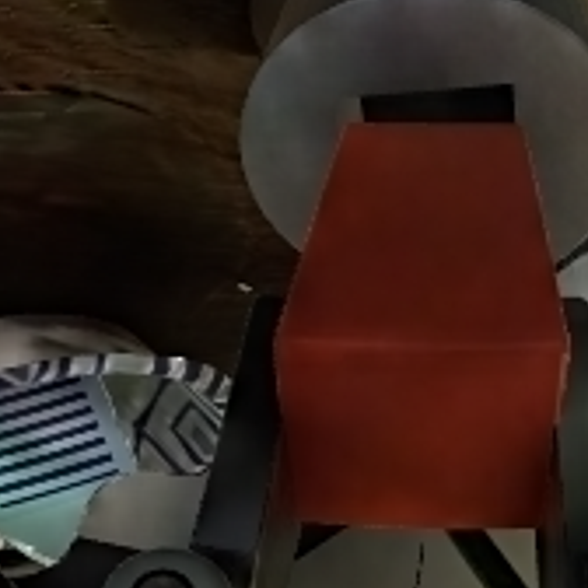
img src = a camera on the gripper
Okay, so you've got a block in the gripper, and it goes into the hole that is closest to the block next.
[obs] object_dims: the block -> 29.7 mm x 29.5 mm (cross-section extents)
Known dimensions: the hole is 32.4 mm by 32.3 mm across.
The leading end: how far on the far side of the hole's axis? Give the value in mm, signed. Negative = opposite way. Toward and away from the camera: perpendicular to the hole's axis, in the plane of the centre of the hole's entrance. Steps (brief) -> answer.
Leading end at [432, 201], hole at [433, 164]
Gap along the axis ≈ 13.2 mm
Pushed straight in, it lands at [434, 155]
Its miss has a component of 9.3 px to the near side
Scale that way ≈ 4.31 px/mm
Offset = 9.3 / 4.31 = 2.2 mm
Final answer: -2.2
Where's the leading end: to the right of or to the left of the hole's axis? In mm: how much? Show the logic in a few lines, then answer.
Leading end at [432, 201], hole at [433, 164]
Gap along the axis ≈ 13.2 mm
Pushed straight in, it lands at [434, 155]
Its miss has a component of 0.8 px right
Scale that way ≈ 5.49 px/mm
Offset = 0.8 / 5.49 = 0.1 mm
Final answer: right, 0.1 mm
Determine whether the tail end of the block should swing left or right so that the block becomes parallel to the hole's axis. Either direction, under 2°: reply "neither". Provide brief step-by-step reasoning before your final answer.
Leading end at [432, 201]
50 mm back along its center line: [421, 394]
If it were straight, that would be at [422, 450]
The difference has a component of 2.8 px left
At about 8.48 px/mm, that's 2.8 / 8.48 = 0.3 mm
Its tail end leans asin(0.3 / 50) = 0° that way
Final answer: neither
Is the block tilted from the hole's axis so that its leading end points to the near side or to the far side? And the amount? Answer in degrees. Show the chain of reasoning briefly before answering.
Leading end at [432, 201]
50 mm back along its center line: [421, 394]
If it were straight, that would be at [422, 450]
The difference has a component of 48.0 px to the near side
At about 4.5 px/mm, that's 48.0 / 4.5 = 10.7 mm
Its tail end leans asin(10.7 / 50) = 12° that way, so its leading end points to the far side
Final answer: far side, 12°
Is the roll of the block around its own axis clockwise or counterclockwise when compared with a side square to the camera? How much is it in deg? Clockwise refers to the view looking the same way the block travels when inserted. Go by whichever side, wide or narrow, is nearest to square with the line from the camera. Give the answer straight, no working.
counterclockwise, 2°
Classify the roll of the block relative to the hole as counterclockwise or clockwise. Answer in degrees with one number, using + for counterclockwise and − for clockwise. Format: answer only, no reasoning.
-6
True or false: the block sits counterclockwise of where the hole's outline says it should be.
False.
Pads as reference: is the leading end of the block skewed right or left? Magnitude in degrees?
right, 1°
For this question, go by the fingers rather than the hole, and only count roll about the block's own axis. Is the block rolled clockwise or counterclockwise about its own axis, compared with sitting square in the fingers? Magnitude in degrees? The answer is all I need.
0°
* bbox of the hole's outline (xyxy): [332, 82, 525, 233]
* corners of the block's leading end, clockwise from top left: [343, 119], [524, 121], [515, 274], [347, 271]
